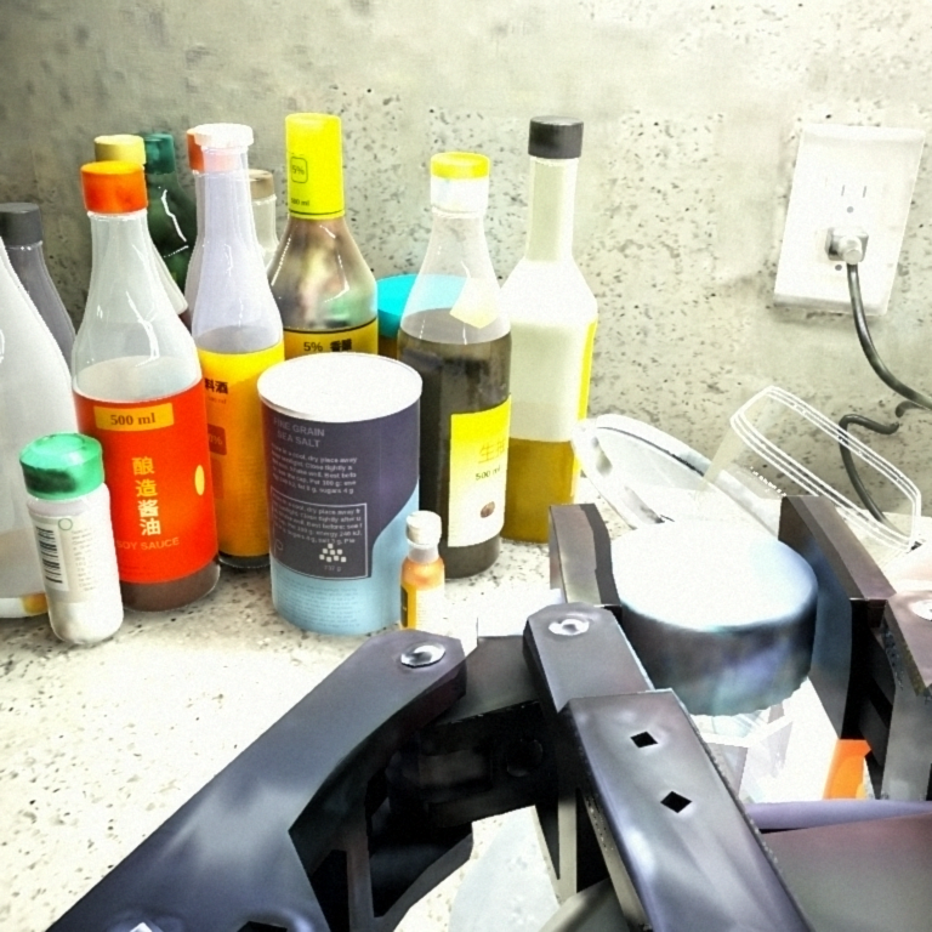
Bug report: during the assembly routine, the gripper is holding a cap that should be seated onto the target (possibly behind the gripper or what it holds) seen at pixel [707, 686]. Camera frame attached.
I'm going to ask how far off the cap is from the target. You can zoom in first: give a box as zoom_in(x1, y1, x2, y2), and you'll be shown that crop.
zoom_in(480, 500, 810, 830)
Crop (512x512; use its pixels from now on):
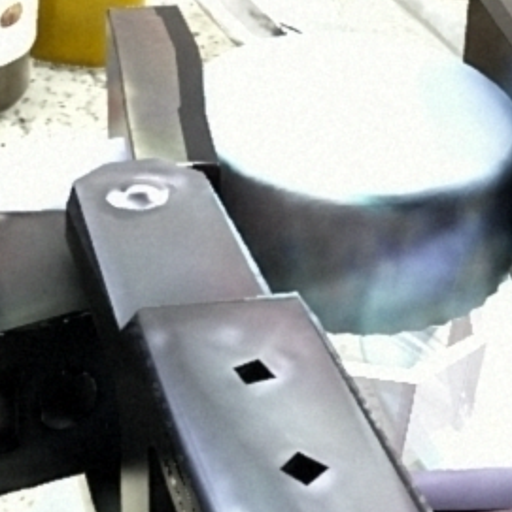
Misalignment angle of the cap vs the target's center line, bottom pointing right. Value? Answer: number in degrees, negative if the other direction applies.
4
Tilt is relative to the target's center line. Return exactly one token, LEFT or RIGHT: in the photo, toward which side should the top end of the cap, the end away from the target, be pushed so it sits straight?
RIGHT
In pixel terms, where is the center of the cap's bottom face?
[339, 233]
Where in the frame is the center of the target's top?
[353, 289]
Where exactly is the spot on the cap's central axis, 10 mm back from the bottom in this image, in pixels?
[346, 146]
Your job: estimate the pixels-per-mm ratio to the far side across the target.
6.1
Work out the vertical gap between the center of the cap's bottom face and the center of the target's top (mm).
7
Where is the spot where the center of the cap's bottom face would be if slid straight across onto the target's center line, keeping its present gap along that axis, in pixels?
[363, 235]
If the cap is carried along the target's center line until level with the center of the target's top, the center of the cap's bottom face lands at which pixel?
[330, 287]
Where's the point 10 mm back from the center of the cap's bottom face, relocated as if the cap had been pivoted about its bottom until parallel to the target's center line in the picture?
[354, 148]
